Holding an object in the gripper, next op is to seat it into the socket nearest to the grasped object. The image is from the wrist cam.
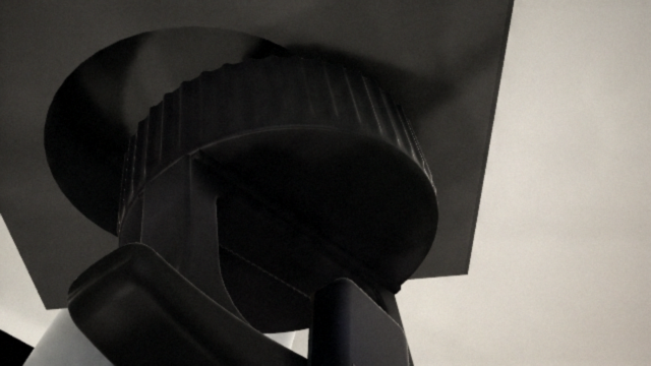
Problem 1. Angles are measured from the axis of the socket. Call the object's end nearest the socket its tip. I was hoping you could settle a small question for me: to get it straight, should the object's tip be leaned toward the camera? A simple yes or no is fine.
No
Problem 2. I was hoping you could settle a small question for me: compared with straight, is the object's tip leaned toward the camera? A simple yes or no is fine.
Yes
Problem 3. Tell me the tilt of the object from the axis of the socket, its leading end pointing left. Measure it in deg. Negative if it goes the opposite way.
4
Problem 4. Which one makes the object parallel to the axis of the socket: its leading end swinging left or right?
Right
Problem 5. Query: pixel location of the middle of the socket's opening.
x=203, y=157
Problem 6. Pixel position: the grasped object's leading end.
x=272, y=172
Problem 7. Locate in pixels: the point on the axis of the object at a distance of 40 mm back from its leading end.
x=293, y=314
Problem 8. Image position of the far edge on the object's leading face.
x=268, y=262
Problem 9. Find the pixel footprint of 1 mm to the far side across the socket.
3.1
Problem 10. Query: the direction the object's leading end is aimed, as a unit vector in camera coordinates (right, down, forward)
[-0.15, -0.72, 0.68]
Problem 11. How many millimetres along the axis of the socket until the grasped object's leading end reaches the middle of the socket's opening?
5.9 mm
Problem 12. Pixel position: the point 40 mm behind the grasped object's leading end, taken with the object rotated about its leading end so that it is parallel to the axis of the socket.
x=280, y=311
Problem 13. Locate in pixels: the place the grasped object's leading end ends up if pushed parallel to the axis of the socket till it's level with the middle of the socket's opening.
x=272, y=155
